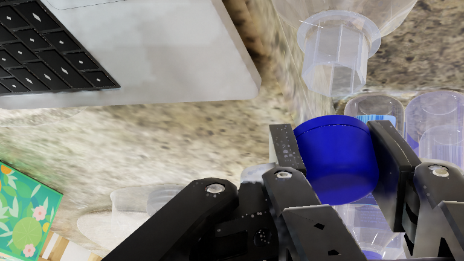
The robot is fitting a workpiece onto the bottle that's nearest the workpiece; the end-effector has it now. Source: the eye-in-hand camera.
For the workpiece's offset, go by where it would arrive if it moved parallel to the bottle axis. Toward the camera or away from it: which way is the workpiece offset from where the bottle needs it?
Away
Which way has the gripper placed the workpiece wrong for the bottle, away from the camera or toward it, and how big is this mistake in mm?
Away from the camera, 2 mm.
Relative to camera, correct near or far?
Near
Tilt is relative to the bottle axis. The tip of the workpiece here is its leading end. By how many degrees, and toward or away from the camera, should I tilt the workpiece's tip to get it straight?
6 degrees, toward the camera.
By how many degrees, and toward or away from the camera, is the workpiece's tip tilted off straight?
6 degrees, away from the camera.
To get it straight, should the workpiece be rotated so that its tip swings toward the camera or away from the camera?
Toward the camera
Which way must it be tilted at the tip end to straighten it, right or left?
right
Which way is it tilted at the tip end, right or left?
left
